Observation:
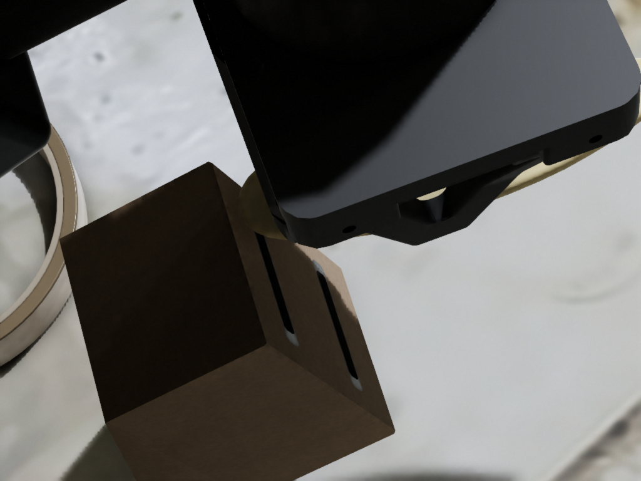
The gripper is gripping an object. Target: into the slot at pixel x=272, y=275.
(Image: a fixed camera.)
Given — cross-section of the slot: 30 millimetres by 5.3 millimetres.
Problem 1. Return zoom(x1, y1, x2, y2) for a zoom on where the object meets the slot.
zoom(60, 40, 420, 400)
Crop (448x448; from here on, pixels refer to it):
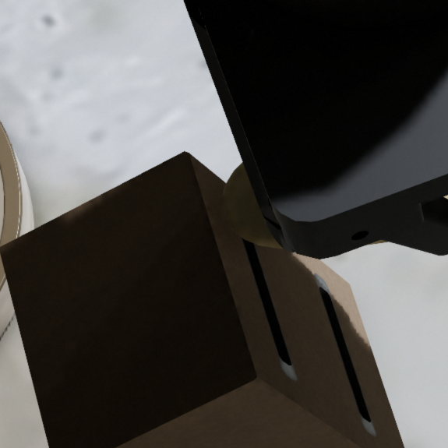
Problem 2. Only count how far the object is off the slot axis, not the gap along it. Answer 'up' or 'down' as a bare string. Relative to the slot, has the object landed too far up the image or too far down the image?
up
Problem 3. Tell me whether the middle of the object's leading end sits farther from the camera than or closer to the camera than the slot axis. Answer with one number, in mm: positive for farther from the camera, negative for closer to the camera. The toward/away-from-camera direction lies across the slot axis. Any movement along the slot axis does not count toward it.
-8.3
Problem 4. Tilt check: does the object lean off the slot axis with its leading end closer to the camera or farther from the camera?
Closer
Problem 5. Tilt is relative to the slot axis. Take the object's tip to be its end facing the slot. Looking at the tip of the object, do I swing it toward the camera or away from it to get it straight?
Away
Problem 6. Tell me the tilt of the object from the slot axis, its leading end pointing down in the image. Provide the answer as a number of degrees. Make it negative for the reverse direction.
-8.9
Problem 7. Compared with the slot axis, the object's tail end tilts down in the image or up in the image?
Down
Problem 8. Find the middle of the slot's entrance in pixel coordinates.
(264, 293)
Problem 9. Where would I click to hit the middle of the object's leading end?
(226, 214)
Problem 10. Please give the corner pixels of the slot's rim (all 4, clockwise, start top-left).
(236, 220), (249, 230), (292, 368), (280, 359)
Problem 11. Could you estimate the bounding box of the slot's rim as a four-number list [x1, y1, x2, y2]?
[236, 220, 292, 368]
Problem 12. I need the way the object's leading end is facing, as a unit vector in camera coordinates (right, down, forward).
[-0.95, 0.31, -0.08]
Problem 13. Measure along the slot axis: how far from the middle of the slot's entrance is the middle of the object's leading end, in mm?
2.7 mm
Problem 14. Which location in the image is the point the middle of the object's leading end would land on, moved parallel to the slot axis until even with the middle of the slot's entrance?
(213, 220)
